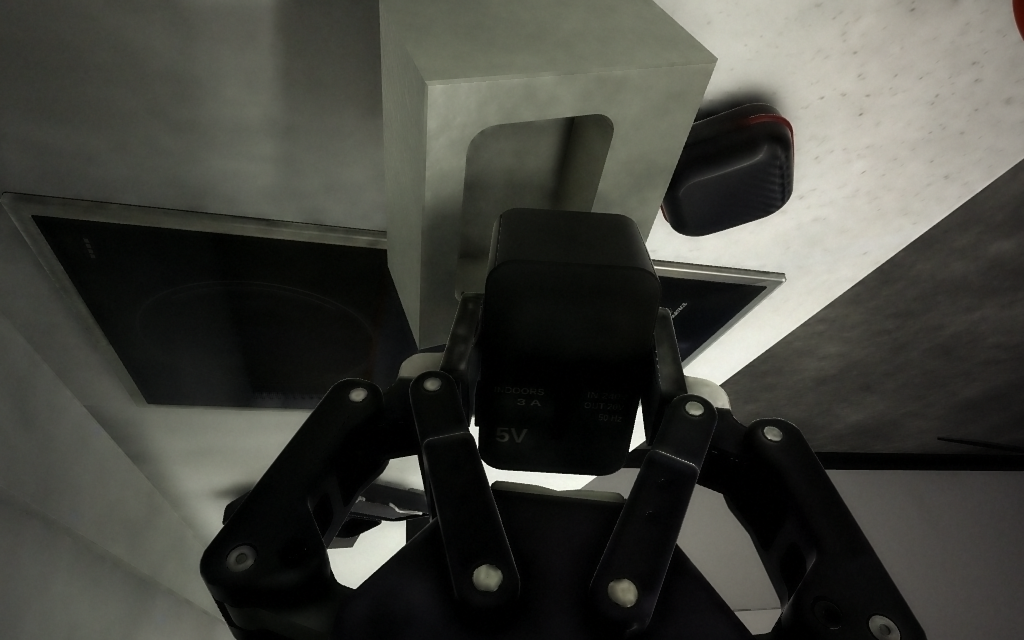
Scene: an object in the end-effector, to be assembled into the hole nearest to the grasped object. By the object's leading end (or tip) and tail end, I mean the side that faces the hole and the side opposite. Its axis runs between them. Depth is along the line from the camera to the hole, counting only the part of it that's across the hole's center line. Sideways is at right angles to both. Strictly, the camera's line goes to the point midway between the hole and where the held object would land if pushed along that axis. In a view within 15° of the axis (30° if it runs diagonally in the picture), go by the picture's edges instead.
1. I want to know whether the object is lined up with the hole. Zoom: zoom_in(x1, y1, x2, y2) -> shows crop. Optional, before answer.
zoom_in(220, 0, 730, 510)
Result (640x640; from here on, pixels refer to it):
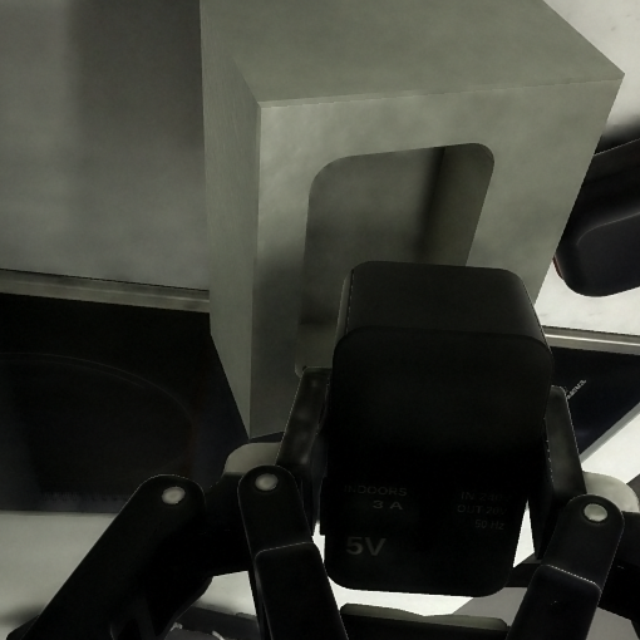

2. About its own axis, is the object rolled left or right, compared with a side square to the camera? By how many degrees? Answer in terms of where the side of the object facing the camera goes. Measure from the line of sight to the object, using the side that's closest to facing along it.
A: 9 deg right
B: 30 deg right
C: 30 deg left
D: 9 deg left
A
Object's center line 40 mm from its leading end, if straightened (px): [489, 508]

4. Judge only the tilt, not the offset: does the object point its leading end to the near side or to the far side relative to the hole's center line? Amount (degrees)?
Far side, 29 deg

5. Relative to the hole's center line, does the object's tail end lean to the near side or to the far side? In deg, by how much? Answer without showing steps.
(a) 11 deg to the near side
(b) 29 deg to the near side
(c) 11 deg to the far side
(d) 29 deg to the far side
b
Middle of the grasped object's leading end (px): [423, 391]
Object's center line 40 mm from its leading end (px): [429, 477]
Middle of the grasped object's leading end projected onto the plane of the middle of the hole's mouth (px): [390, 332]

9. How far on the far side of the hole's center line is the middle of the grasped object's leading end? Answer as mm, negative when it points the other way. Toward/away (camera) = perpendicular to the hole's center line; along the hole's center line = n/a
22.5

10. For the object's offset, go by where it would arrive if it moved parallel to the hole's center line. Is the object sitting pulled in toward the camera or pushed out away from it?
Pushed out away from the camera, 22.5 mm.
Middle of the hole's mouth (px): [386, 275]
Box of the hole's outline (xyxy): [292, 139, 501, 386]
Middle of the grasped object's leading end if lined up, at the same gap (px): [422, 335]

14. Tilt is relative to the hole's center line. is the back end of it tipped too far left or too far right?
left

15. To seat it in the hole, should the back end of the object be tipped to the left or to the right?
right
